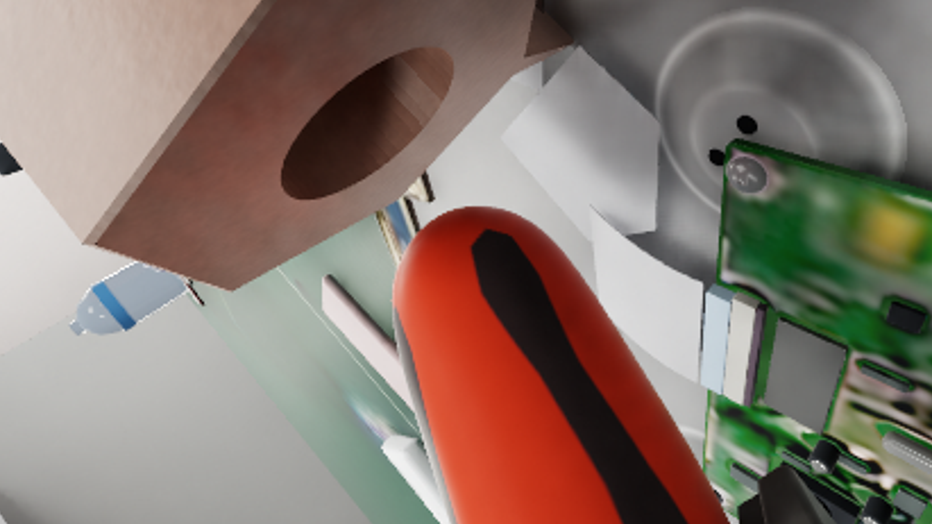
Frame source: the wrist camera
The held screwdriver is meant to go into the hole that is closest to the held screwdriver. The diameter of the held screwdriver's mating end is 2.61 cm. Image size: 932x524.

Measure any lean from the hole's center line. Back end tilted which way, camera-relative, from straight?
Toward the camera.

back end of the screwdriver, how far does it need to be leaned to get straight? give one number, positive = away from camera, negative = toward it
+27°

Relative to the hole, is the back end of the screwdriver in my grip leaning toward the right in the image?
No

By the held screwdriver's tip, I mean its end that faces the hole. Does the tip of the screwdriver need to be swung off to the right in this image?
No.

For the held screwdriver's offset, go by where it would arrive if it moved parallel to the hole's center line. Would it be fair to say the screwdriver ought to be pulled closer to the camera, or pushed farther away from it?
pulled

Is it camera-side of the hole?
No.

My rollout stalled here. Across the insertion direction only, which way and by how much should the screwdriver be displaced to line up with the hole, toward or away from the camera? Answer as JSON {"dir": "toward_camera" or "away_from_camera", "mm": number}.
{"dir": "toward_camera", "mm": 11.3}
